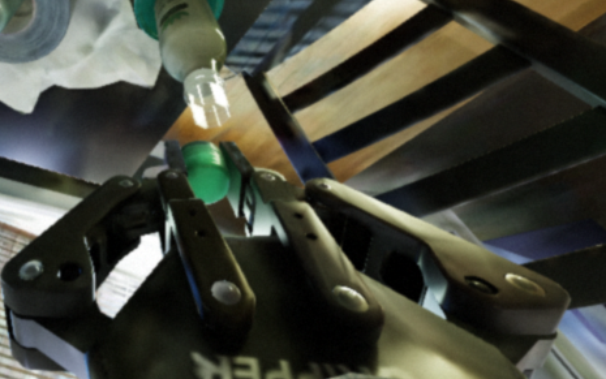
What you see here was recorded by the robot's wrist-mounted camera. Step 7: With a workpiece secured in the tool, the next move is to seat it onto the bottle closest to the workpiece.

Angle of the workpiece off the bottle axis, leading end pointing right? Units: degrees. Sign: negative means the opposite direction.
-2
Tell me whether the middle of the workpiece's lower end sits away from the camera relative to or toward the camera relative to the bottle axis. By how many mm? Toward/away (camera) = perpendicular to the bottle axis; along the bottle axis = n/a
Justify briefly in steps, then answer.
Leading end at (198, 159), bottle at (211, 115)
Gap along the axis ≈ 17.1 mm
Pushed straight on, it lands at (193, 136)
Its miss has a component of 17.1 px away from the camera
Scale that way ≈ 1.22 px/mm
Offset = 17.1 / 1.22 = 14.0 mm
So: Away, 14.0 mm
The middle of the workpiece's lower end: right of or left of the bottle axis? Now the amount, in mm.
Left, 12.6 mm
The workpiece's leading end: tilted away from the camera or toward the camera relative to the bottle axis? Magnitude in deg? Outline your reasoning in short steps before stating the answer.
If it were straight, the workpiece would be seen about 52° from end-on
It's seen about 38° from end-on
Its back end leans 52 - 38 = 14° toward the camera, so its leading end points away from the camera
So: Away, 14°
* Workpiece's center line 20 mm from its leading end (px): (204, 184)
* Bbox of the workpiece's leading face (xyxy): [175, 140, 222, 177]
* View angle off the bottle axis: 44°
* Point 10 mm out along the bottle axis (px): (215, 128)
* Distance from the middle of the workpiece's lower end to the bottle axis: 18.9 mm
